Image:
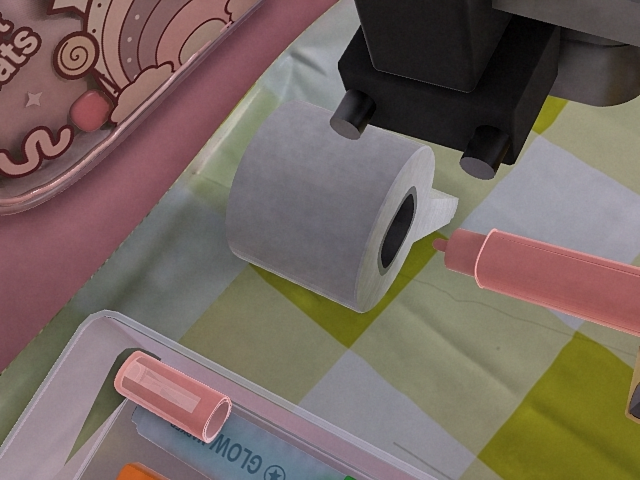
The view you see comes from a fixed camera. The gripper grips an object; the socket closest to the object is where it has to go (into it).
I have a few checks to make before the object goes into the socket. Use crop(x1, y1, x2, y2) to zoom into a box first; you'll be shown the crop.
crop(260, 40, 630, 410)
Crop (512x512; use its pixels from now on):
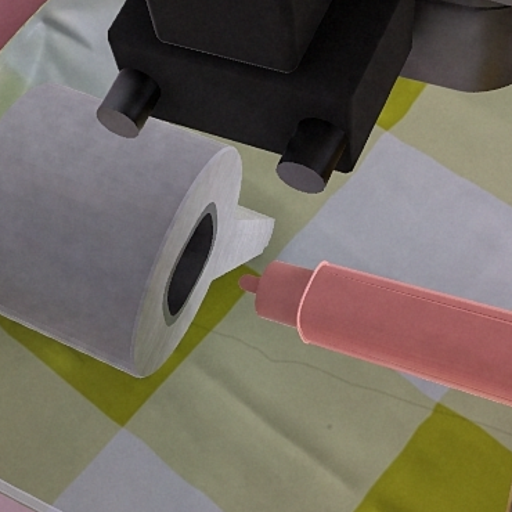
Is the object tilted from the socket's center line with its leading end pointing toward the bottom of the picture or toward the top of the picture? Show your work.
Leading end at [239, 280]
30 mm back along its center line: [388, 323]
If it were straight, that would be at [388, 341]
The difference has a component of 16.1 px toward the top of the picture
At about 5.51 px/mm, that's 16.1 / 5.51 = 2.9 mm
Its back end leans asin(2.9 / 30) = 6° that way, so its leading end points toward the bottom of the picture
=> Down
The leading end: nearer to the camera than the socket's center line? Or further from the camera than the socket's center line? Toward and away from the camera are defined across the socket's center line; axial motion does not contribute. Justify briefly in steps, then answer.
Leading end at [239, 280], socket at [191, 265]
Gap along the axis ≈ 9.0 mm
Pushed straight in, it lands at [197, 263]
Its miss has a component of 5.5 px further from the camera
Scale that way ≈ 1.16 px/mm
Offset = 5.5 / 1.16 = 4.7 mm
=> Further
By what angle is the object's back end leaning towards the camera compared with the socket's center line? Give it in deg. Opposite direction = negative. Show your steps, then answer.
If it were straight, the object would be seen about 80° from end-on
It's seen about 66° from end-on
Its back end leans 80 - 66 = 14° nearer to the camera, so its leading end points further from the camera
=> 14
